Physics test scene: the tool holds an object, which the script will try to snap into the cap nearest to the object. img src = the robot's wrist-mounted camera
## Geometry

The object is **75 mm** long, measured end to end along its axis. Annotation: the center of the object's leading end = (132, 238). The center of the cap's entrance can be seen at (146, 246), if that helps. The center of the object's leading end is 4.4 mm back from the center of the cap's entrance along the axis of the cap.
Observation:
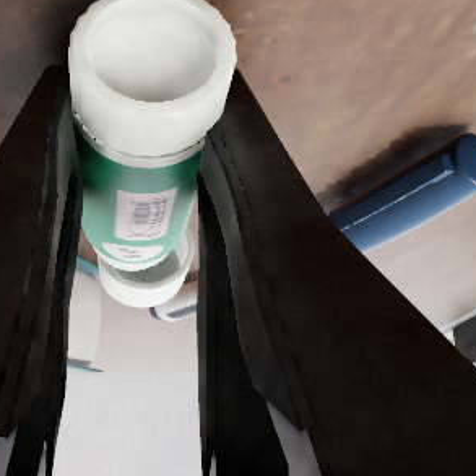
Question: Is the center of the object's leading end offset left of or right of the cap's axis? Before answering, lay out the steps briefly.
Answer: Leading end at (132, 238), cap at (146, 246)
Gap along the axis ≈ 4.4 mm
Pushed straight in, it lands at (131, 244)
Its miss has a component of 14.9 px left
Scale that way ≈ 4.99 px/mm
Offset = 14.9 / 4.99 = 3.0 mm
=> left

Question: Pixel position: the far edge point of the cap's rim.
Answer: (150, 210)

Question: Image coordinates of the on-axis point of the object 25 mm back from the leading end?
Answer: (136, 197)

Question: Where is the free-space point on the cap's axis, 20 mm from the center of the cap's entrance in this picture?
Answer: (150, 216)
